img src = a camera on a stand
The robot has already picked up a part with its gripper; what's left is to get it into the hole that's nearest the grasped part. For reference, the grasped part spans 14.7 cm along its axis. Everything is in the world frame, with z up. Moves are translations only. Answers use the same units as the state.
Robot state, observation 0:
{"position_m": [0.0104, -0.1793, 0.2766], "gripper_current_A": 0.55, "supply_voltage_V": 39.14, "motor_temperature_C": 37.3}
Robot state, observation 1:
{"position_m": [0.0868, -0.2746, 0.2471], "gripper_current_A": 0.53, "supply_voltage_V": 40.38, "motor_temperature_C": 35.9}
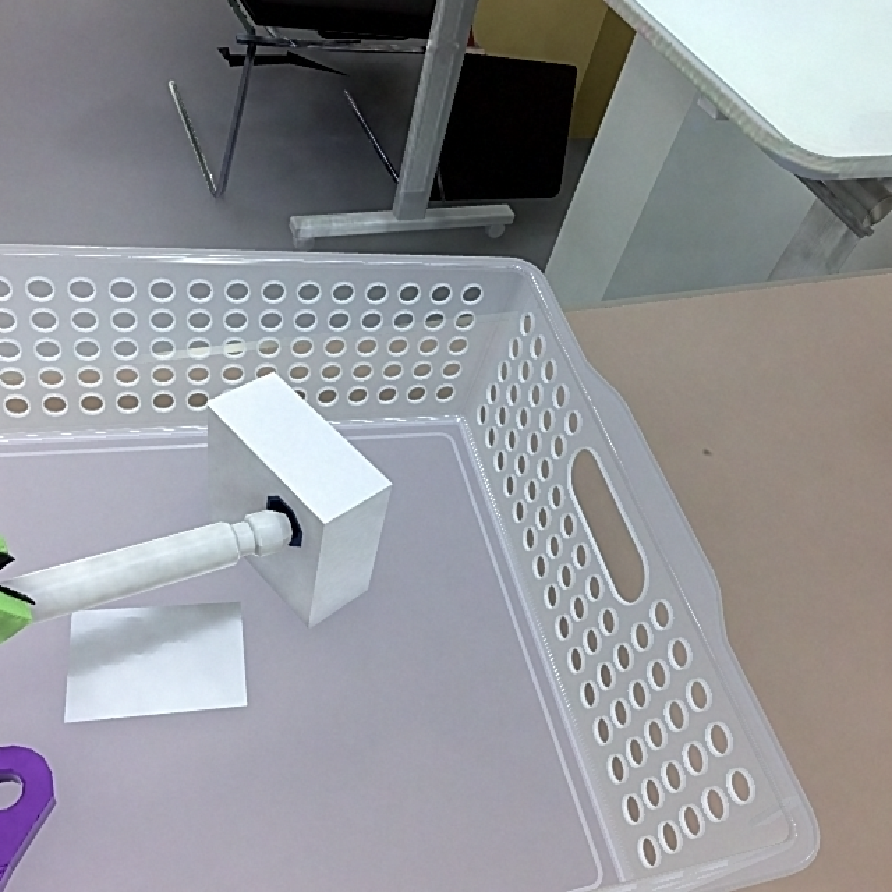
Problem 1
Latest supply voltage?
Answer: 40.38 V
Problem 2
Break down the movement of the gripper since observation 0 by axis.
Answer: [0.0764, -0.0953, -0.0295]
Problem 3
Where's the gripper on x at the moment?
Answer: 0.0868 m
